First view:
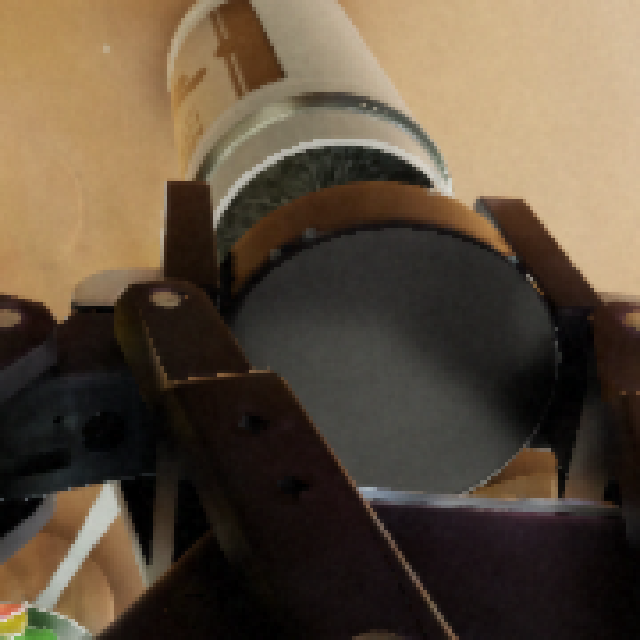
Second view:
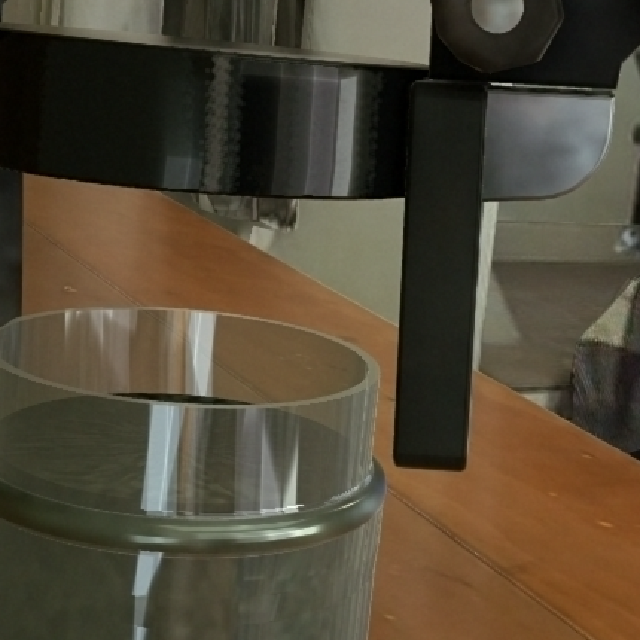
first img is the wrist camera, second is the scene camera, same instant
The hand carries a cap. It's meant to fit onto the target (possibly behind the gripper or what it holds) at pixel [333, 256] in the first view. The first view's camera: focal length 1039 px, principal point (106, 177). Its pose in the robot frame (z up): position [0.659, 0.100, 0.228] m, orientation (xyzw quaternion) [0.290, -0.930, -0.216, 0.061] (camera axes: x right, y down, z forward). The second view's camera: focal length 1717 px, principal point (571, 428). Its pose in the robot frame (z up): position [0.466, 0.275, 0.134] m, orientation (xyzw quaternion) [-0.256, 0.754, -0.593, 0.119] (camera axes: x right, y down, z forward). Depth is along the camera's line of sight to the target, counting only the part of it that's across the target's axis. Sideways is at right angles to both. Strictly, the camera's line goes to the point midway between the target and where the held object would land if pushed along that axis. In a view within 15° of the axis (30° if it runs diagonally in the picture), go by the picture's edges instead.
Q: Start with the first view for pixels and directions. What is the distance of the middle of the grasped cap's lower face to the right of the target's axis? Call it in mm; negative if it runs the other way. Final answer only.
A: 0

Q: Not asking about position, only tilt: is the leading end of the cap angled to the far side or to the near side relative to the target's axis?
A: Far side
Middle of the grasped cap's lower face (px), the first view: (362, 329)
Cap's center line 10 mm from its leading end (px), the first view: (377, 370)
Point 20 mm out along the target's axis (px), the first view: (360, 330)
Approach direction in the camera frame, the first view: [0.01, -0.44, 0.90]
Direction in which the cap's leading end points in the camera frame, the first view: [0.04, -0.39, 0.92]
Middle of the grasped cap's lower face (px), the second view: (203, 170)
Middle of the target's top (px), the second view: (185, 352)
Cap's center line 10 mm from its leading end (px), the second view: (208, 68)
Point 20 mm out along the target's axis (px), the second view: (198, 158)
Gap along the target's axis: 19 mm
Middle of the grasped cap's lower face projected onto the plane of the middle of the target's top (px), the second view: (190, 354)
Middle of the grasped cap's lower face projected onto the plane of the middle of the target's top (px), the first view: (336, 259)

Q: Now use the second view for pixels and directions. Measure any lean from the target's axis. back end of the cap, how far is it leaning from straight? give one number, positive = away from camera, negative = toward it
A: +3°
